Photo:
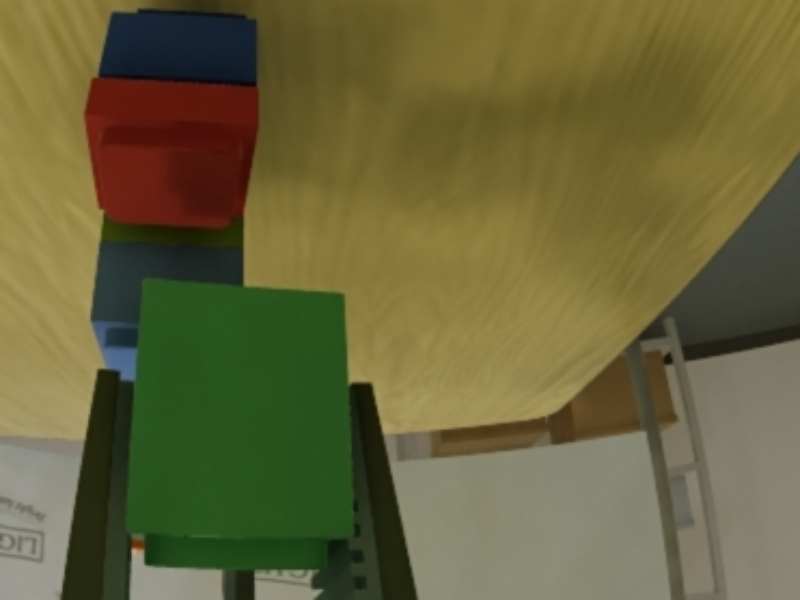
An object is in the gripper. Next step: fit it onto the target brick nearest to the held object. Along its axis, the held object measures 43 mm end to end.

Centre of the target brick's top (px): (168, 191)
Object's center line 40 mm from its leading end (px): (229, 549)
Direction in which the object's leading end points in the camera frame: [0.00, -0.84, 0.54]
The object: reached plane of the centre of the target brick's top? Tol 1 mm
No
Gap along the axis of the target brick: 26.1 mm
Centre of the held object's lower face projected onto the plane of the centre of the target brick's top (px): (235, 198)
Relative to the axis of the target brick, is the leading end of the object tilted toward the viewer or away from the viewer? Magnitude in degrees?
Toward, 2 degrees
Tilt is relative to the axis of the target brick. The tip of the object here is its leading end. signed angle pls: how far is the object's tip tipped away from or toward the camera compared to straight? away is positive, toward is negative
-2°
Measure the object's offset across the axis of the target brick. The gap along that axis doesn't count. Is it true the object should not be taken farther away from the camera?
Yes
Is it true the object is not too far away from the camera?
No
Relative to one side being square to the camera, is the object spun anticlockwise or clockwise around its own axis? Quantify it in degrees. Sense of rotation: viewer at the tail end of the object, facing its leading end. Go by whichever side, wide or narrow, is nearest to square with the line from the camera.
Clockwise, 6 degrees
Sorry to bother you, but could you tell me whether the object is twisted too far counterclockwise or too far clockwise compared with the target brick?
Clockwise
